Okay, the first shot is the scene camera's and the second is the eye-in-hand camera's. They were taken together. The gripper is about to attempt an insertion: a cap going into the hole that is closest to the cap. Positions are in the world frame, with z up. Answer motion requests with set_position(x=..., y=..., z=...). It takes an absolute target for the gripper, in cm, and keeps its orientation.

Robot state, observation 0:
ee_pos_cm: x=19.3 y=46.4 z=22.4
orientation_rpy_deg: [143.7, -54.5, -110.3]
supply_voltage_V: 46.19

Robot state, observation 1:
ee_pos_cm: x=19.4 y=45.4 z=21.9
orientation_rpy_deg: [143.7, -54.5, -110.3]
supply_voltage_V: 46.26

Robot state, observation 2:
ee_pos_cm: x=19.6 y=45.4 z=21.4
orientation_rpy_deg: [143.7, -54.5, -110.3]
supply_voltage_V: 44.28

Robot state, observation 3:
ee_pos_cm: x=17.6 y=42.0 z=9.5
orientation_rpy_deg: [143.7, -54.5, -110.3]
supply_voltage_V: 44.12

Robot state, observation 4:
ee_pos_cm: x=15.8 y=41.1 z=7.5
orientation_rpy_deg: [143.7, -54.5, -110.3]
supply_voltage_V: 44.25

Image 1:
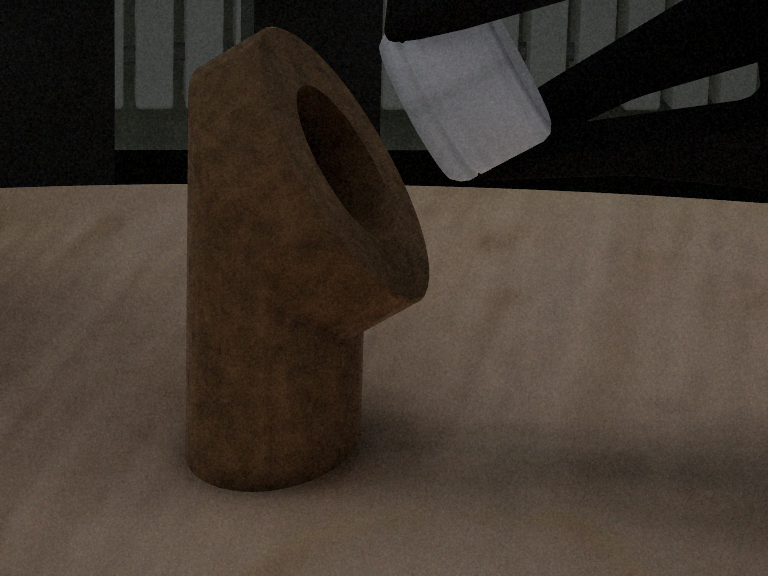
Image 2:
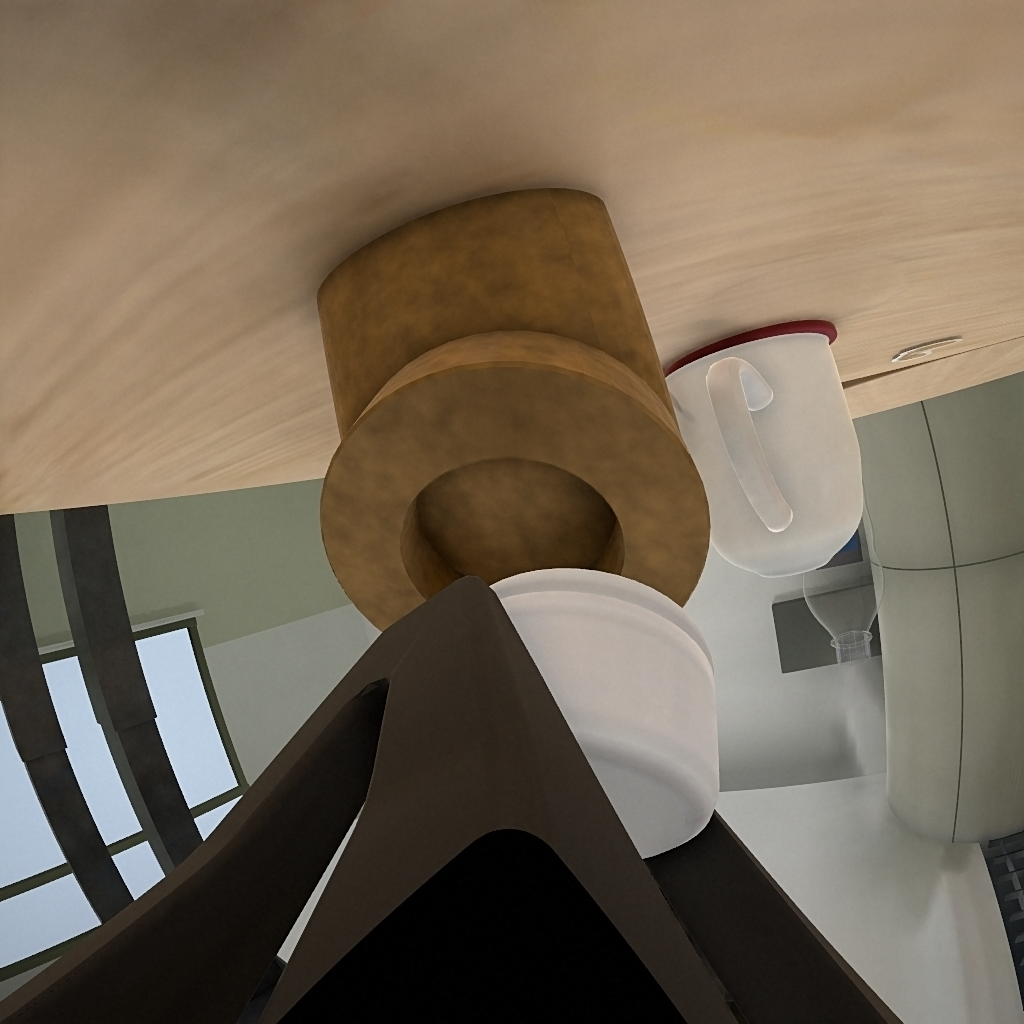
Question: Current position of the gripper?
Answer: x=15.8 y=41.1 z=7.5
